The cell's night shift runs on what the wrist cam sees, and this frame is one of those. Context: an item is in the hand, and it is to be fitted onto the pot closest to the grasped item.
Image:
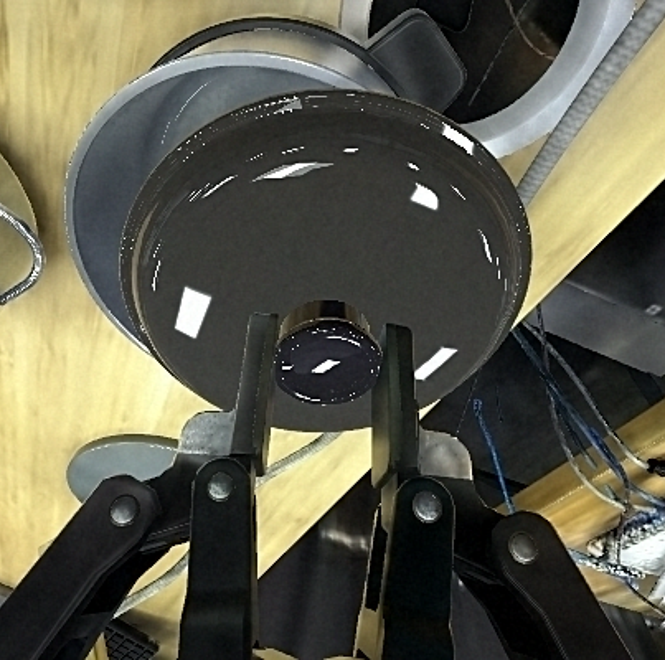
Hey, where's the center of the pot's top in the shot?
[260, 272]
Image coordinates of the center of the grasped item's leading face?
[322, 304]
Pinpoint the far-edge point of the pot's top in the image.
[249, 396]
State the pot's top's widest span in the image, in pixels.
405 px
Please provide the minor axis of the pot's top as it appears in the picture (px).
337 px
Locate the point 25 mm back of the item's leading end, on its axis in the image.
[326, 361]
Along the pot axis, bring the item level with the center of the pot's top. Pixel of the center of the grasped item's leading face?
[323, 285]
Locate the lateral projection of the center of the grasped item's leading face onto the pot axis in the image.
[255, 290]
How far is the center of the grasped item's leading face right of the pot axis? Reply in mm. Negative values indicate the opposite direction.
21.2
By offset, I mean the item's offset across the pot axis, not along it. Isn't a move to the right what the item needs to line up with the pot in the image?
No
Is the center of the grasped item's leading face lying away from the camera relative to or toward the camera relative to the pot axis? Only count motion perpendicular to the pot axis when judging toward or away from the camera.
Away
